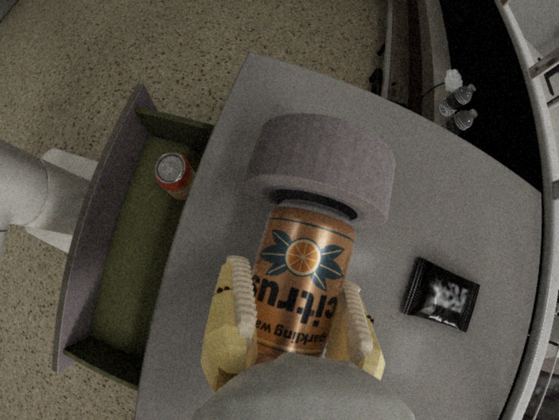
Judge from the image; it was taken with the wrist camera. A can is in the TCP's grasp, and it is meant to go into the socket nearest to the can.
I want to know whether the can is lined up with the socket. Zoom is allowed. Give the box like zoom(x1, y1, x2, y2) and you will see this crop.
zoom(210, 100, 510, 400)
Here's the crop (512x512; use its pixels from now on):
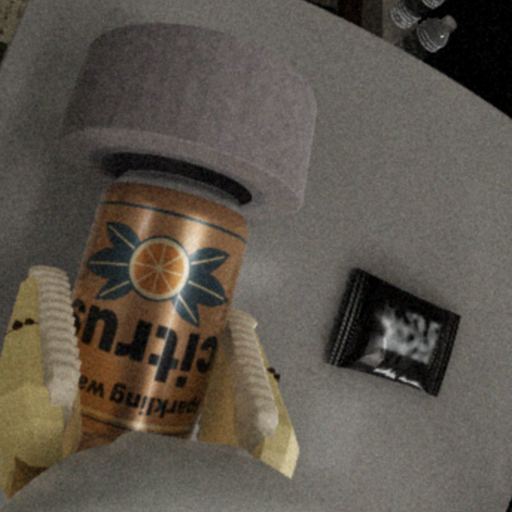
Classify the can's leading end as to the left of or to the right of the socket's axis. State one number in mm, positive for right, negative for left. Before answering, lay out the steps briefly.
Leading end at (181, 191), socket at (175, 182)
Gap along the axis ≈ 2.1 mm
Pushed straight in, it lands at (182, 186)
Its miss has a component of 7.5 px right
Scale that way ≈ 2.33 px/mm
Offset = 7.5 / 2.33 = 3.2 mm
Final answer: +3.2
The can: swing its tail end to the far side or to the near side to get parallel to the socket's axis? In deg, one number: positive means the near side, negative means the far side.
0
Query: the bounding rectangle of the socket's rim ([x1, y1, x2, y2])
[101, 152, 252, 206]
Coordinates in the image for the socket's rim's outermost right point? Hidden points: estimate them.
(250, 201)
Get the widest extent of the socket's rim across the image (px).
155 px
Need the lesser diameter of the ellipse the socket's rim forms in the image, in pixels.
39 px
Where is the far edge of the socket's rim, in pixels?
(172, 198)
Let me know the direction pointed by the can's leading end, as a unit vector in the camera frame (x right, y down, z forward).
[0.27, -0.94, 0.19]
